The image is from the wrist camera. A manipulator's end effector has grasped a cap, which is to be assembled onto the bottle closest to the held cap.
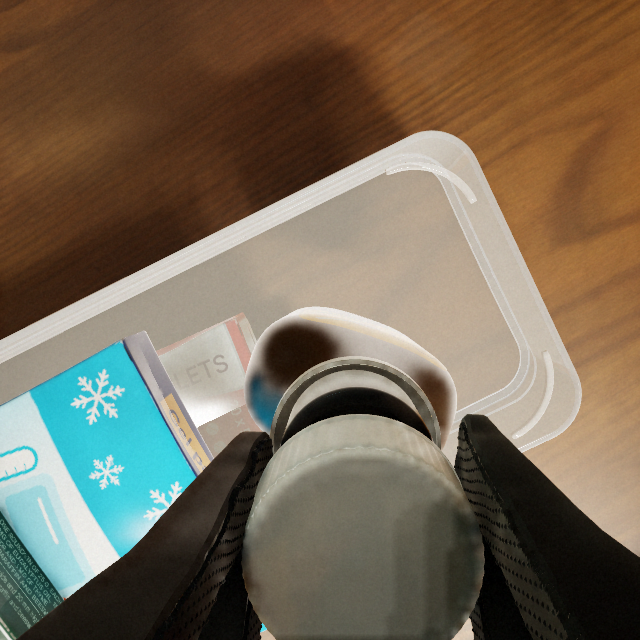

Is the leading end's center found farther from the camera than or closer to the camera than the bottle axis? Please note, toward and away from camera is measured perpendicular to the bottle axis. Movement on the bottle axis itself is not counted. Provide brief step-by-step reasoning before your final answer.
Leading end at (359, 517), bottle at (357, 466)
Gap along the axis ≈ 7.2 mm
Pushed straight on, it lands at (357, 499)
Its miss has a component of 32.9 px farther from the camera
Scale that way ≈ 6.31 px/mm
Offset = 32.9 / 6.31 = 5.2 mm
Answer: Farther
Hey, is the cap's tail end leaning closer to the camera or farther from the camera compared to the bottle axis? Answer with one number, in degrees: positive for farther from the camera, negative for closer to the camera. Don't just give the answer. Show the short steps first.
If it were straight, the cap would be seen about 22° from end-on
It's seen about 24° from end-on
Its tail end leans 24 - 22 = 2° farther from the camera, so its leading end points closer to the camera
Answer: 2
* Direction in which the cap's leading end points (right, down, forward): [0.03, -0.12, 0.99]
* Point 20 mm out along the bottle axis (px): (362, 516)
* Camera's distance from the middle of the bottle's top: 9.9 cm
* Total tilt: 3°
